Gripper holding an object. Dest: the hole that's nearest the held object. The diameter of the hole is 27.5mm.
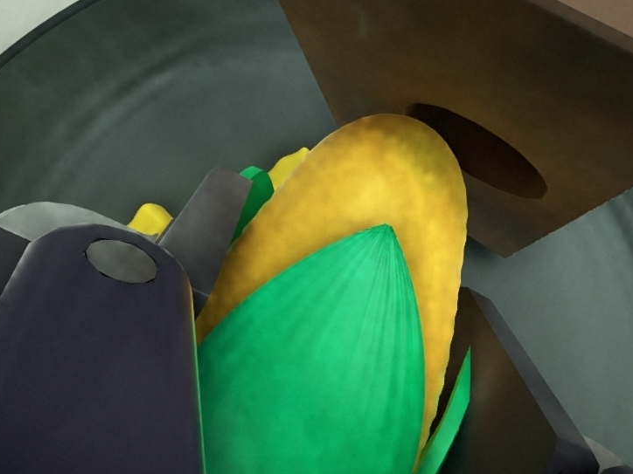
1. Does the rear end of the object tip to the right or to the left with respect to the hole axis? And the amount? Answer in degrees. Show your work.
Leading end at [414, 121]
50 mm back along its center line: [289, 424]
If it were straight, that would be at [231, 388]
The difference has a component of 68.6 px to the right
At about 6.82 px/mm, that's 68.6 / 6.82 = 10.1 mm
Its rear end leans asin(10.1 / 50) = 12° that way, so its leading end points to the left
Final answer: right, 12°
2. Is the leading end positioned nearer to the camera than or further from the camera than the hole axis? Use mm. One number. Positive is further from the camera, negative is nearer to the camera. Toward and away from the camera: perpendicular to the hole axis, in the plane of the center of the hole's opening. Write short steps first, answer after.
Leading end at [414, 121], hole at [472, 152]
Gap along the axis ≈ 1.3 mm
Pushed straight in, it lands at [418, 115]
Its miss has a component of 1.5 px nearer to the camera
Scale that way ≈ 1.71 px/mm
Offset = 1.5 / 1.71 = 0.9 mm
Final answer: -0.9
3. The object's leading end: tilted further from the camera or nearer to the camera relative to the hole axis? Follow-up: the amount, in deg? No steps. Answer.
further, 1°
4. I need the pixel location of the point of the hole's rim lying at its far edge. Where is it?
[457, 167]
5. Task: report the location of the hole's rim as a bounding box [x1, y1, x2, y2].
[405, 103, 547, 198]
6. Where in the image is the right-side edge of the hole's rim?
[542, 198]
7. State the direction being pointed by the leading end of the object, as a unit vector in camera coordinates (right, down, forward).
[0.38, -0.89, 0.25]
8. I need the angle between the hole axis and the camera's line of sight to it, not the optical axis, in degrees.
73°
